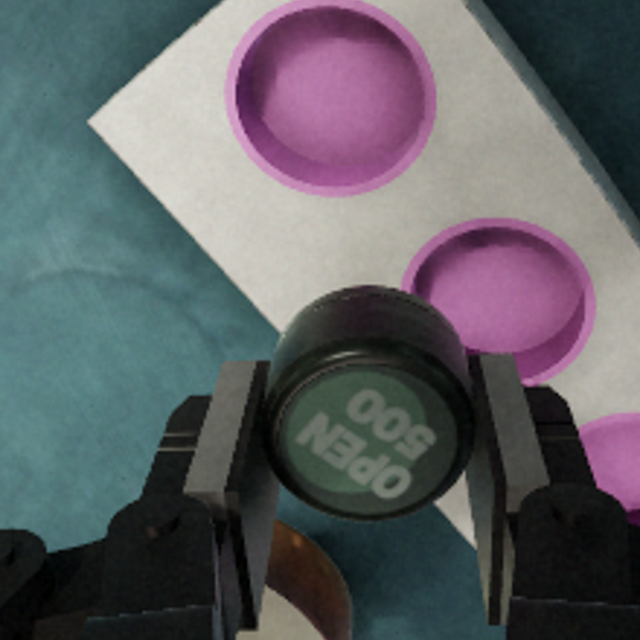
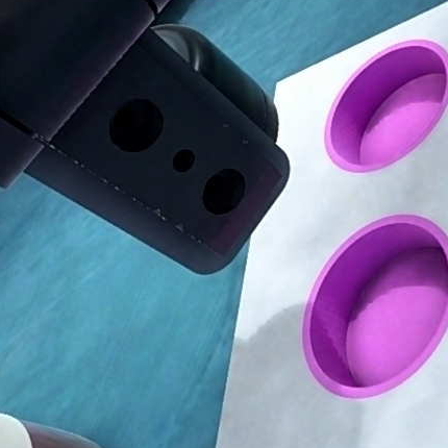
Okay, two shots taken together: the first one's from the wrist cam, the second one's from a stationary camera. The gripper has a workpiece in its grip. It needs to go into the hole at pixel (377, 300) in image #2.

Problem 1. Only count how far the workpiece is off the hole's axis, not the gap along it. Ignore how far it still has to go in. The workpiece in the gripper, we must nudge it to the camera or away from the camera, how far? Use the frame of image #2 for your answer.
To the camera, 18.7 mm.
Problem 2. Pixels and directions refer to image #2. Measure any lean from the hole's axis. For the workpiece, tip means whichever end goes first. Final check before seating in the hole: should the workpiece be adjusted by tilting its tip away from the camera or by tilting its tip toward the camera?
It should be adjusted by tilting its tip 7° toward the camera.
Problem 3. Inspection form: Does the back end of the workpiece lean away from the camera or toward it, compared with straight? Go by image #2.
The back end leans 7° toward the camera.
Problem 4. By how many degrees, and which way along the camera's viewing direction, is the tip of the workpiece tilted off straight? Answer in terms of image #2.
7° away from the camera
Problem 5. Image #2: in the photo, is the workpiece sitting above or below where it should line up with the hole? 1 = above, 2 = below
1
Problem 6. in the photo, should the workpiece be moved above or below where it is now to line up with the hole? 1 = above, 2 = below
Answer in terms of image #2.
2
